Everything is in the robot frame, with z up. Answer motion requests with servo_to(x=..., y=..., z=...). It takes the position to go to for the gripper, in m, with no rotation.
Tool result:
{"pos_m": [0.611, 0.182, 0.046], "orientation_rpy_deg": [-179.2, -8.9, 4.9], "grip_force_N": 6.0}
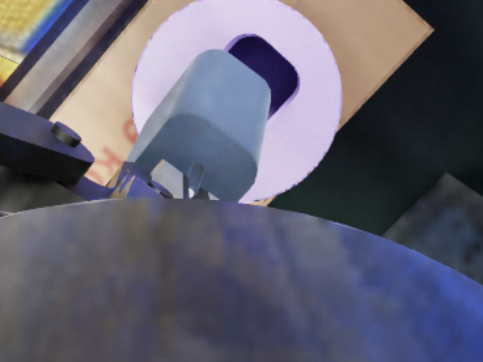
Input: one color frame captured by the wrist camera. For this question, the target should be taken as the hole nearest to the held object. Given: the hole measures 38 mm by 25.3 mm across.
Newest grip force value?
6.0 N
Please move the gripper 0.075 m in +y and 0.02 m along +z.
servo_to(x=0.611, y=0.257, z=0.066)
